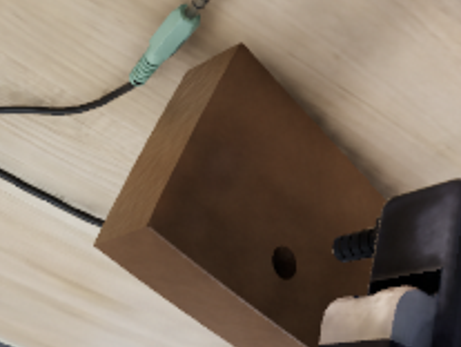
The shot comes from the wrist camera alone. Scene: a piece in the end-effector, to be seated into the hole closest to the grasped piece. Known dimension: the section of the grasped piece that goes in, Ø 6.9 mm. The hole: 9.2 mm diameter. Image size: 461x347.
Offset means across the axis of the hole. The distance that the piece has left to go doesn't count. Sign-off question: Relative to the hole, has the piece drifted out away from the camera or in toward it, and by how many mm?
In toward the camera, 3.0 mm
